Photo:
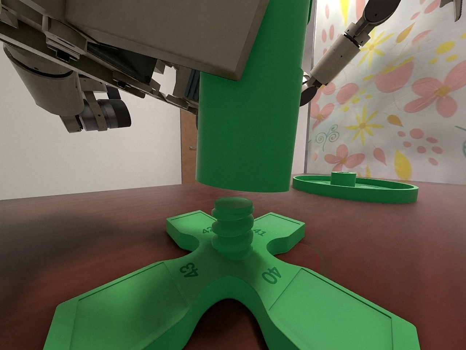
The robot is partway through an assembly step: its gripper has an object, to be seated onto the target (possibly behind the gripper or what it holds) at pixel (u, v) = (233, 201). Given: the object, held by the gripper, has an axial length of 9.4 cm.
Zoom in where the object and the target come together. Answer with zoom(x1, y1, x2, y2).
zoom(80, 40, 370, 330)
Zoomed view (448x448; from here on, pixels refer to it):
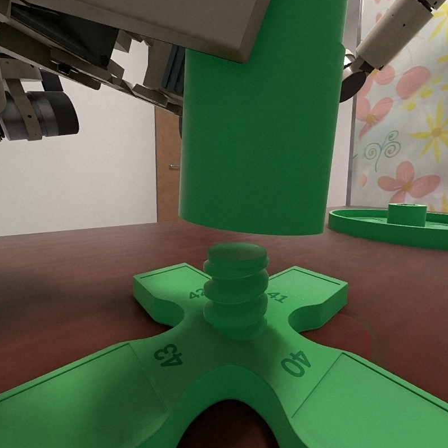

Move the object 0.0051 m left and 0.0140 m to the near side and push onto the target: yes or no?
No. That move goes the wrong way. Tilt the object's top 3 degrees left, pivoting on its lower end. Shift the object 0.0051 m left and 0.0140 m to the far side. Then guide it straight on.
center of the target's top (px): [237, 250]
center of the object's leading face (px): [253, 217]
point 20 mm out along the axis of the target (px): [238, 194]
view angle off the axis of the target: 73 degrees
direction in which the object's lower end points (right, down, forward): [-0.07, 0.99, 0.12]

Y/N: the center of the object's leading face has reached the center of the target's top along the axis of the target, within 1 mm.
no
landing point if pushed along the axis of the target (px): [252, 264]
